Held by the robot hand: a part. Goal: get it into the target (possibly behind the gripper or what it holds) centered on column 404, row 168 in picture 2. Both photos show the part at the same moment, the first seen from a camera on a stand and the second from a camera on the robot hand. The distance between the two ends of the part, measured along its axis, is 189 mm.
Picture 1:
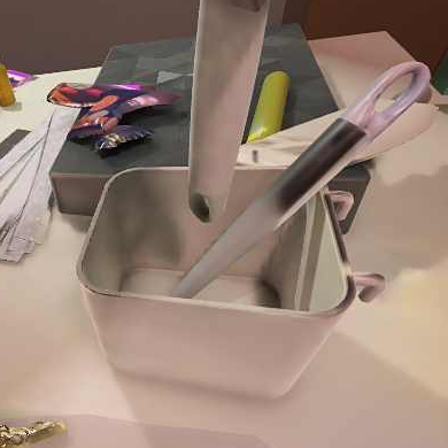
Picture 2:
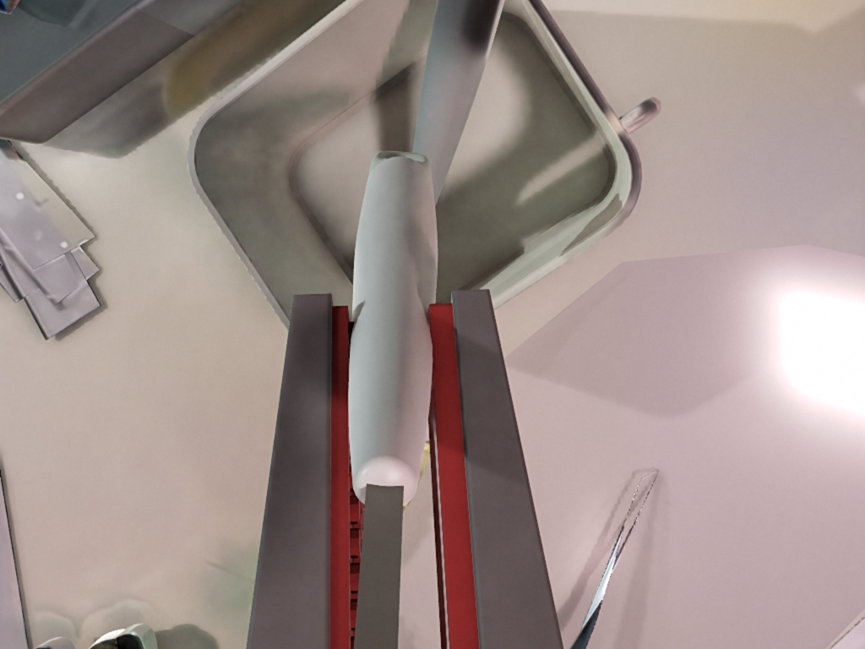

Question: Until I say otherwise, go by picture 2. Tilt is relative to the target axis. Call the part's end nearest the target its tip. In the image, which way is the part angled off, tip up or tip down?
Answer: Tip up

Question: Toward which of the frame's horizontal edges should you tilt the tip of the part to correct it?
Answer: Toward the bottom edge

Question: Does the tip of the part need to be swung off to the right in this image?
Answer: Yes.

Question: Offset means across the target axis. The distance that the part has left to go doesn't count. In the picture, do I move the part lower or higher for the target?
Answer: Move it lower in the picture.

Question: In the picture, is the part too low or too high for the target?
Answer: It's too high in the picture.

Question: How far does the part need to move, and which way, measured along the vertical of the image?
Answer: 1.1 mm toward the bottom
